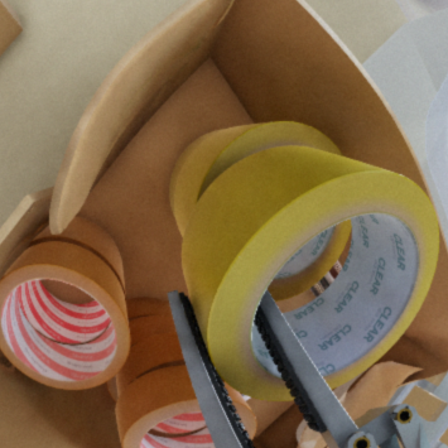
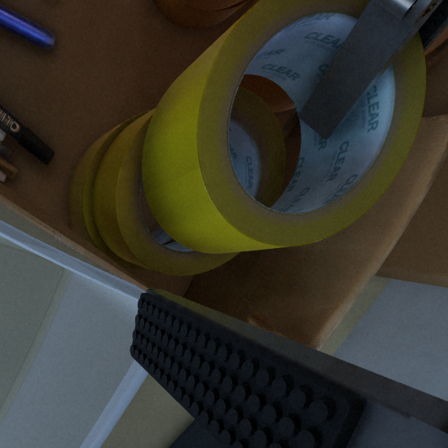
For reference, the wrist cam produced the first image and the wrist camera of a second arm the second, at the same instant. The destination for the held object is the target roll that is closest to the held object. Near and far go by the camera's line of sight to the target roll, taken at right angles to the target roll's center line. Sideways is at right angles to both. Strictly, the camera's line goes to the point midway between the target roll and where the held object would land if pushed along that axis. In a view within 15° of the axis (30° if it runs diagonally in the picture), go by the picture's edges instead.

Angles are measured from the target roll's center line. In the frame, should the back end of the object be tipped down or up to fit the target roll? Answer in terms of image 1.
up
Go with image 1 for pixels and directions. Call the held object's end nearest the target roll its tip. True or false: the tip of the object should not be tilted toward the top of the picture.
True
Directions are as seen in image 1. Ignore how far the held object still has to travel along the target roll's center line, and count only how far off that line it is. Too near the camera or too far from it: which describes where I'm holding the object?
Too near the camera.
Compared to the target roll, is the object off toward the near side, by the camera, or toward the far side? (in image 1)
Toward the near side, 4.2 mm.
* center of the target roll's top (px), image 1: x=287, y=216
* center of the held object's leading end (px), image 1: x=285, y=248
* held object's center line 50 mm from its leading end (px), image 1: x=334, y=296
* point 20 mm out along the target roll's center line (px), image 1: x=305, y=224
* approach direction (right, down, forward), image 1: [-0.52, -0.12, 0.85]
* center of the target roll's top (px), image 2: x=199, y=188
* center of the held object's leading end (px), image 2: x=229, y=157
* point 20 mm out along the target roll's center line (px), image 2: x=215, y=186
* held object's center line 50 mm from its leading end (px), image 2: x=294, y=127
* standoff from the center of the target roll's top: 18.5 mm
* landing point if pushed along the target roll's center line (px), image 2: x=214, y=160
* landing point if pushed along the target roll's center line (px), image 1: x=269, y=239
